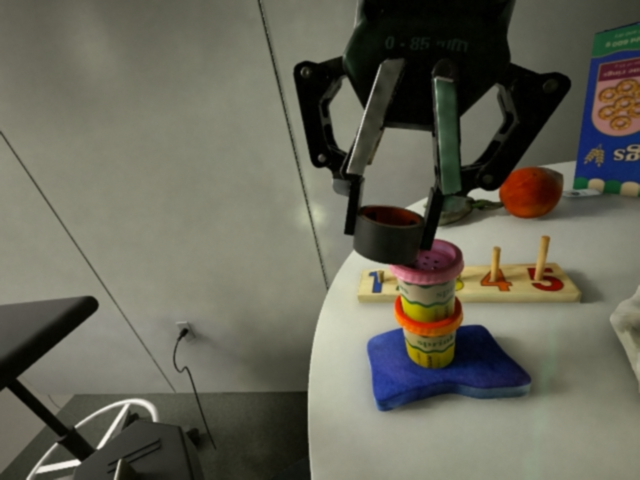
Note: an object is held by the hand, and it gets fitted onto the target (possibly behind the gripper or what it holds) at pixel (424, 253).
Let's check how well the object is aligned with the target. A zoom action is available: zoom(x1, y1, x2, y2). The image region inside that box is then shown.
zoom(240, 110, 520, 390)
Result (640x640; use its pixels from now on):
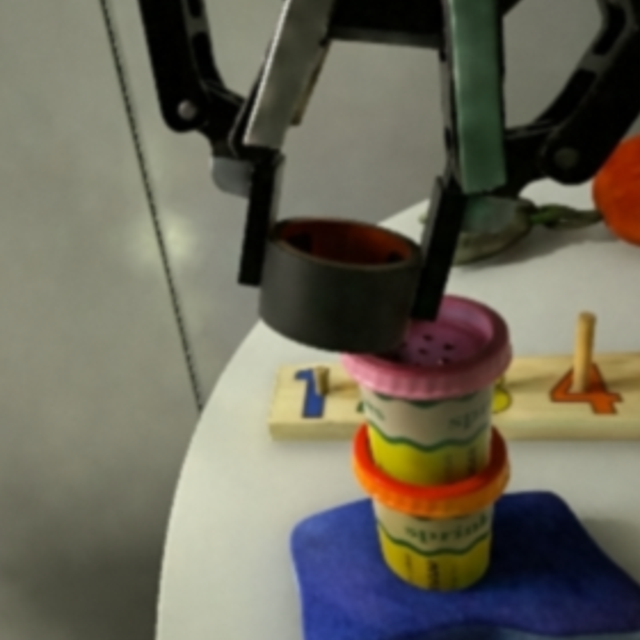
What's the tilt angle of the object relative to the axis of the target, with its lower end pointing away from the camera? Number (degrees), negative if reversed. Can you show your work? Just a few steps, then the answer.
If it were straight, the object would be seen about 60° from end-on
It's seen about 65° from end-on
Its upper end leans 65 - 60 = 5° further from the camera, so its lower end points nearer to the camera
=> -5
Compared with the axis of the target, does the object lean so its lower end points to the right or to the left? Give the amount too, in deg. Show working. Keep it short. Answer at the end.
Lower end at (330, 317)
20 mm back along its center line: (341, 258)
If it were straight, that would be at (323, 259)
The difference has a component of 17.7 px to the right
At about 3.44 px/mm, that's 17.7 / 3.44 = 5.1 mm
Its upper end leans asin(5.1 / 20) = 15° that way, so its lower end points to the left
=> left, 15°
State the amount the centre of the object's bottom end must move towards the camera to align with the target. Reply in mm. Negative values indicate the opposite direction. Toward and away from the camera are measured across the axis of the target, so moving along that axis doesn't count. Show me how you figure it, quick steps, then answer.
Lower end at (330, 317), target at (422, 327)
Gap along the axis ≈ 10.4 mm
Pushed straight on, it lands at (333, 345)
Its miss has a component of 12.3 px nearer to the camera
Scale that way ≈ 1.68 px/mm
Offset = 12.3 / 1.68 = 7.3 mm
=> -7.3
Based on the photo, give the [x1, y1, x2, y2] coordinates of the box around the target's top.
[342, 291, 508, 372]
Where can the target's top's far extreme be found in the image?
(414, 291)
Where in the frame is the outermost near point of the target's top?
(431, 373)
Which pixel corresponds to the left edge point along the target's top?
(341, 333)
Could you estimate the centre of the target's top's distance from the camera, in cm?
21.7 cm
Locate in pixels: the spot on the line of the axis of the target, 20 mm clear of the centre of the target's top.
(419, 271)
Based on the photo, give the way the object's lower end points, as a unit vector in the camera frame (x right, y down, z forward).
[-0.07, 0.90, 0.42]
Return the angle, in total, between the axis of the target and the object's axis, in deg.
16°
